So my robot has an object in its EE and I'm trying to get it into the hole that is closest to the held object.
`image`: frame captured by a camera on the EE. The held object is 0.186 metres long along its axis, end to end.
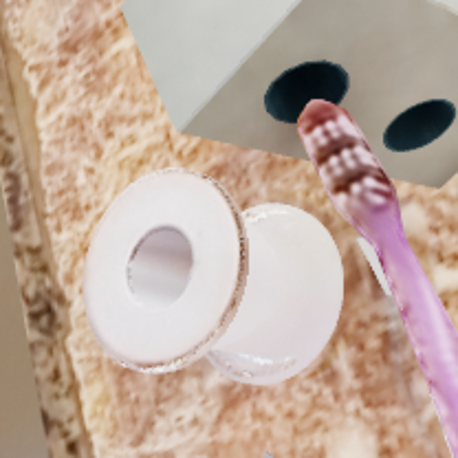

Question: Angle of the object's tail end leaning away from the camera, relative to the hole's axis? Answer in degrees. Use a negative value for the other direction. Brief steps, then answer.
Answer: If it were straight, the object would be seen about 56° from end-on
It's seen about 50° from end-on
Its tail end leans 56 - 50 = 6° nearer to the camera, so its leading end points further from the camera
Answer: -6
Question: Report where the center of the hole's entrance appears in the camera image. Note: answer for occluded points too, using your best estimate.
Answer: (306, 93)
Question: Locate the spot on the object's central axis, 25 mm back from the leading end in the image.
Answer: (361, 195)
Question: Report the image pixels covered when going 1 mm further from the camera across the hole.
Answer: 2.7
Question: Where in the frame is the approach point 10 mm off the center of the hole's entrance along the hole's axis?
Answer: (325, 129)
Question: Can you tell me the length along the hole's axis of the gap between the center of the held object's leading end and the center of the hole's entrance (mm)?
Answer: 3.1
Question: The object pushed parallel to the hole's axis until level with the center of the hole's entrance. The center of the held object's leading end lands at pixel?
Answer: (312, 98)
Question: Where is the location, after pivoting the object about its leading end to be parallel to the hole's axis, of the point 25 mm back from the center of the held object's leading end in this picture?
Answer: (365, 201)
